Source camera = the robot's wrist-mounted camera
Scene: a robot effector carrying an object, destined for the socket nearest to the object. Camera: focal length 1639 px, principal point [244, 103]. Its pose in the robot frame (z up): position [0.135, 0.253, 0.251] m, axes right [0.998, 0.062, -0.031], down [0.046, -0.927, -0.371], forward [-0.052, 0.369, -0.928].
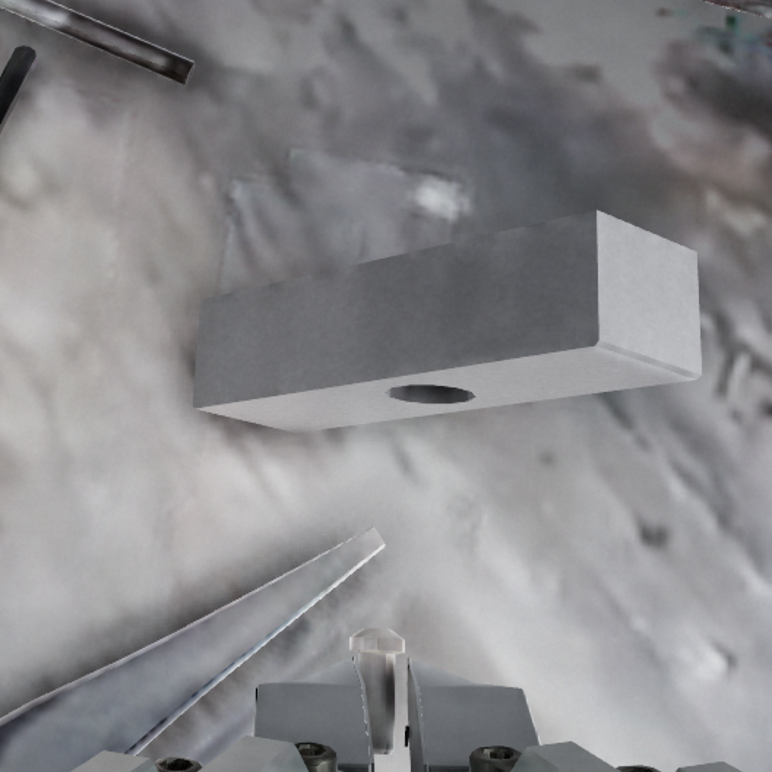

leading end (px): [377, 629]
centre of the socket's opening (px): [430, 394]
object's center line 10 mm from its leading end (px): [376, 707]
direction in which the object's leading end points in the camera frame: [0.04, -0.93, 0.36]

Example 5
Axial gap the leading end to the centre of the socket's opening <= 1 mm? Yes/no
no
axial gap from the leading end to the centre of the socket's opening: 33.1 mm
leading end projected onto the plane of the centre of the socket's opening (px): [384, 388]
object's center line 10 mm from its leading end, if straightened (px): [374, 706]

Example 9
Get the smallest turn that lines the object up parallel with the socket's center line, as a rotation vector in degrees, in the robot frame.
[-1, 0, -1]

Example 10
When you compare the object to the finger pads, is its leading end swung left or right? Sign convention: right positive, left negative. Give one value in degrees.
1

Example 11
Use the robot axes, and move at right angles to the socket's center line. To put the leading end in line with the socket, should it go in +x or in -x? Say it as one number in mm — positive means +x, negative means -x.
6.7

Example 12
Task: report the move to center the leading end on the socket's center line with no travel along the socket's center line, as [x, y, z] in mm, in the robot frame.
[6.7, 0.0, -2.3]

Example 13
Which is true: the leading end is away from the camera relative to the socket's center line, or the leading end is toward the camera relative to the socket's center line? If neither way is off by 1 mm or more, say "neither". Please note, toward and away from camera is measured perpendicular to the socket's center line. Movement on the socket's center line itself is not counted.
toward

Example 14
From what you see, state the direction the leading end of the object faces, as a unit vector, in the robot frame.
[-0.02, 1.00, 0.02]
